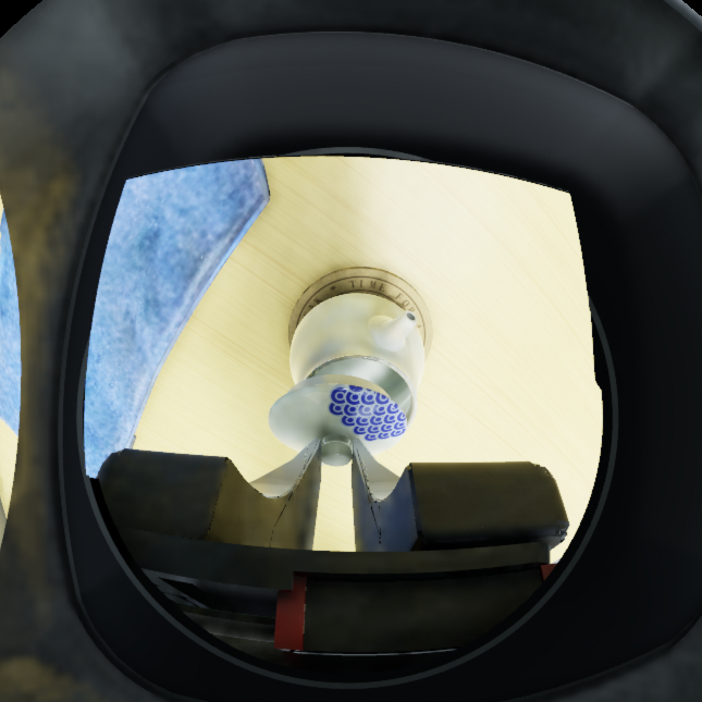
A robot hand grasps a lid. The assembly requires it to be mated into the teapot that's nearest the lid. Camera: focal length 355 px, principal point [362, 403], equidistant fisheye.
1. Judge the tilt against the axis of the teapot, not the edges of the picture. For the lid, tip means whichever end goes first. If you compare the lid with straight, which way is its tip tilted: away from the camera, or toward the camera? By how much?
Toward the camera, 18 degrees

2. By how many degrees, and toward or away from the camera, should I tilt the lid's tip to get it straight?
18 degrees, away from the camera.

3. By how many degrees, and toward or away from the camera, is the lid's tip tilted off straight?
18 degrees, toward the camera.

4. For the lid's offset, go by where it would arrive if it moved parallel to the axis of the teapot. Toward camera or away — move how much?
9 mm away from the camera.

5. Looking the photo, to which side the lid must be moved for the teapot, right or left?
Right

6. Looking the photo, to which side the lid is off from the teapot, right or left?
Left
